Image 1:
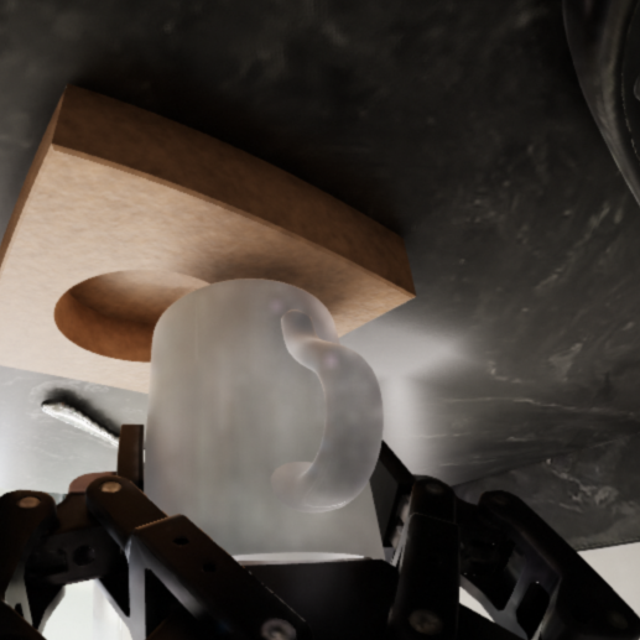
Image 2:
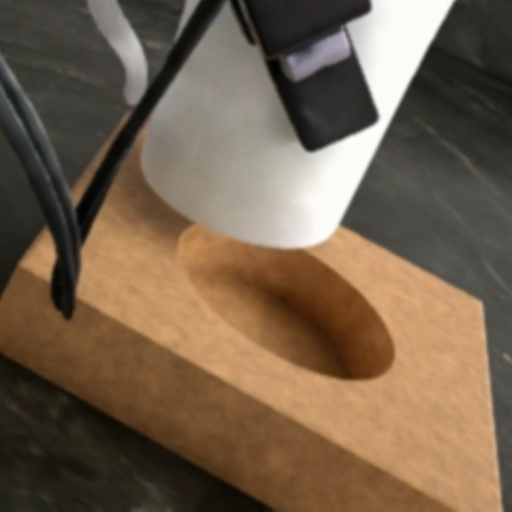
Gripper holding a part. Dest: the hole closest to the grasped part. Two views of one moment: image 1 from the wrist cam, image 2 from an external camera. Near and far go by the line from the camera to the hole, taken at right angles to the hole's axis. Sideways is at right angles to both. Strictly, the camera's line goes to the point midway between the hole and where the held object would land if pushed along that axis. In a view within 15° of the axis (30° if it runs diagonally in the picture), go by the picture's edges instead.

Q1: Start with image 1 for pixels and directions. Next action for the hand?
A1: Tilt the part's rear end 8° away from the camera, pivoting on its leading end. Shift the part 35.3 mm left and 9.8 mm away from the camera. Then push it straight in.
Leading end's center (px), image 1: (244, 336)
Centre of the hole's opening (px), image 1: (147, 323)
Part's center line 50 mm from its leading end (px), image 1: (254, 468)
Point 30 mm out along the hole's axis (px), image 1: (144, 396)
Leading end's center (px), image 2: (236, 192)
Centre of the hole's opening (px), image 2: (286, 295)
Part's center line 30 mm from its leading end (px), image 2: (269, 109)
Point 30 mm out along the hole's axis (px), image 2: (336, 215)
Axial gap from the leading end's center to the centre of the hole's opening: 10.5 mm
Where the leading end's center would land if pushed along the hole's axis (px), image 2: (221, 218)
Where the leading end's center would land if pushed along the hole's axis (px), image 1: (243, 310)
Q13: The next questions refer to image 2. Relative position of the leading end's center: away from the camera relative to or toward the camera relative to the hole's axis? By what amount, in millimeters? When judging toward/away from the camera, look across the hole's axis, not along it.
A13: Away, 22.9 mm
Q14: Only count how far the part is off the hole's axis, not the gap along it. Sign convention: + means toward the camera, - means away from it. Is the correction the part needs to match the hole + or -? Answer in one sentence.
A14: The correction is +.
